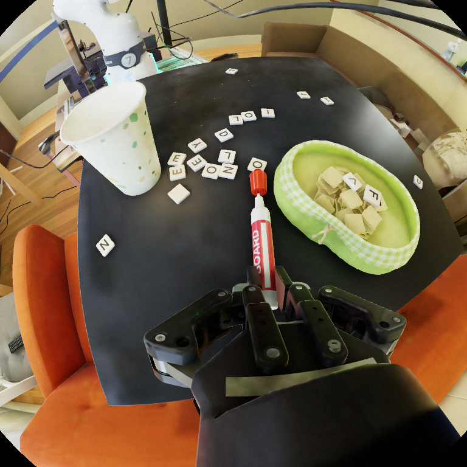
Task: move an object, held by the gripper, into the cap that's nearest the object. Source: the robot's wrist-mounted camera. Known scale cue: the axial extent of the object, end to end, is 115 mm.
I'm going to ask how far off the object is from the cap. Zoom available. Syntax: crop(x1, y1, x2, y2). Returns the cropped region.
crop(200, 150, 300, 250)
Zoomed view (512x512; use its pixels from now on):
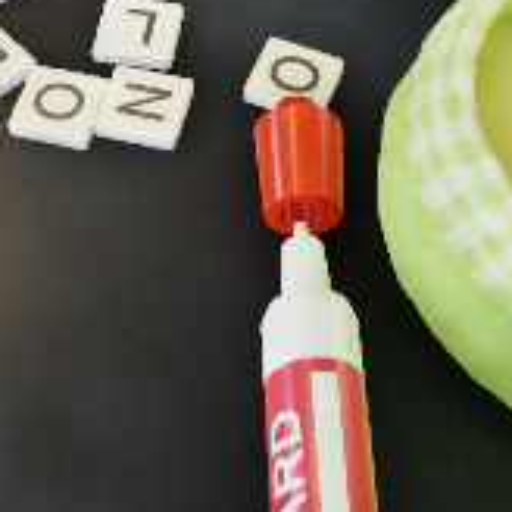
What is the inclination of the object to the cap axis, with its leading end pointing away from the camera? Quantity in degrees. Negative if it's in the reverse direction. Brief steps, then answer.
If it were straight, the object would be seen about 59° from end-on
It's seen about 49° from end-on
Its back end leans 59 - 49 = 10° towards the camera, so its leading end points away from the camera
Final answer: 10
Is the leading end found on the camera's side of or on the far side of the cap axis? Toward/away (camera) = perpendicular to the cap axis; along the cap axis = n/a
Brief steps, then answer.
Leading end at (300, 223), cap at (303, 215)
Gap along the axis ≈ 4.6 mm
Pushed straight in, it lands at (299, 204)
Its miss has a component of 11.5 px towards the camera
Scale that way ≈ 2.59 px/mm
Offset = 11.5 / 2.59 = 4.4 mm
Final answer: camera's side
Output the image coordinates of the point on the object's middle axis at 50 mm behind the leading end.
(319, 442)
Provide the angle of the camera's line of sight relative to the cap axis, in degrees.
58°
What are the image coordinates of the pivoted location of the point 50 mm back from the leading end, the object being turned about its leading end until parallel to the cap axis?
(312, 461)
